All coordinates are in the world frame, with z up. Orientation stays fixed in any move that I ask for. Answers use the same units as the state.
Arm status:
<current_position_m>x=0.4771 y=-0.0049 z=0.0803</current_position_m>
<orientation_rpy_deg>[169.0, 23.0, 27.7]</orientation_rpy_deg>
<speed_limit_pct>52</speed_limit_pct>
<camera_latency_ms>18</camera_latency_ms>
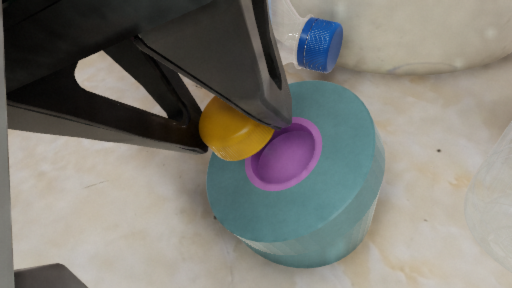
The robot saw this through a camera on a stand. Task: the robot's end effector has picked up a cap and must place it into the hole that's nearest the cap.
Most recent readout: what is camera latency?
18 ms
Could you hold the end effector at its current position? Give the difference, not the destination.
x=0.0000 y=0.0000 z=0.0000
